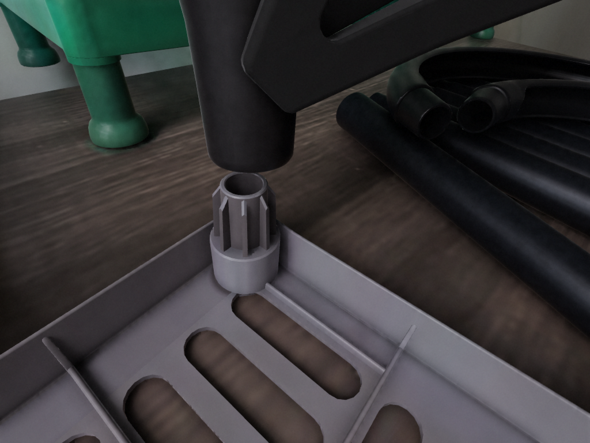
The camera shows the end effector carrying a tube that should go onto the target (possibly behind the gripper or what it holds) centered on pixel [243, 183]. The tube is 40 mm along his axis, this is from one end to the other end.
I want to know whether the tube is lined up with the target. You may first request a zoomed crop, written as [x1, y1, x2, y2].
[80, 0, 390, 310]
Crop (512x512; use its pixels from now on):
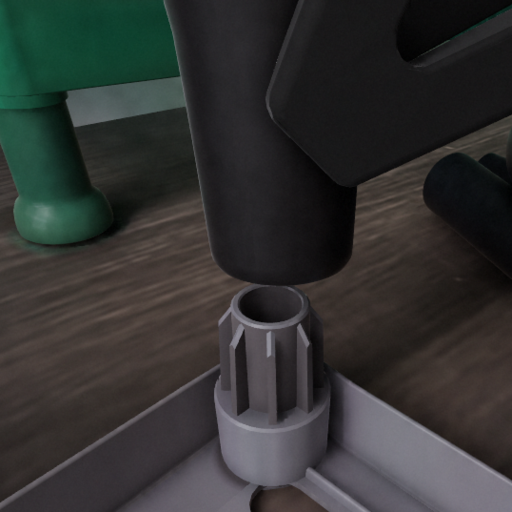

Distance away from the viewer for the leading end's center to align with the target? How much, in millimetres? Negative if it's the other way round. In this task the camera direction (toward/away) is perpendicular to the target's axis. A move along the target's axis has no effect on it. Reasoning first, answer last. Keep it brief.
Leading end at (283, 257), target at (270, 302)
Gap along the axis ≈ 10.9 mm
Pushed straight on, it lands at (284, 311)
Its miss has a component of 9.0 px toward the viewer
Scale that way ≈ 3.34 px/mm
Offset = 9.0 / 3.34 = 2.7 mm
Answer: +2.7

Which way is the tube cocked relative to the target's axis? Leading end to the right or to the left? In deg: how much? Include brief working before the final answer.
Leading end at (283, 257)
30 mm back along its center line: (273, 44)
If it were straight, that would be at (278, 50)
The difference has a component of 4.1 px to the left
At about 7.84 px/mm, that's 4.1 / 7.84 = 0.5 mm
Its tail end leans asin(0.5 / 30) = 1° that way, so its leading end points to the right
Answer: Right, 1°

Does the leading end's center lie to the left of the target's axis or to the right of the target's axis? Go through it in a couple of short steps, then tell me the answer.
Leading end at (283, 257), target at (270, 302)
Gap along the axis ≈ 10.9 mm
Pushed straight on, it lands at (284, 311)
Its miss has a component of 13.8 px to the right
Scale that way ≈ 5.63 px/mm
Offset = 13.8 / 5.63 = 2.5 mm
Answer: Right

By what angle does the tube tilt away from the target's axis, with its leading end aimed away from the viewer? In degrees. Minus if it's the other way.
-8

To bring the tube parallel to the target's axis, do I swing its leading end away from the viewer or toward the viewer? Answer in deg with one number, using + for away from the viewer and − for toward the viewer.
+8
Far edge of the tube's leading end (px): (281, 232)
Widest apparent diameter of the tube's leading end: 139 px
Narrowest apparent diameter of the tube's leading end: 57 px
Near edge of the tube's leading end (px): (285, 289)
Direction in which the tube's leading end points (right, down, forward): [-0.03, 0.82, 0.57]
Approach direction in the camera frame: [-0.07, 0.73, 0.68]
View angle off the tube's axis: 66°
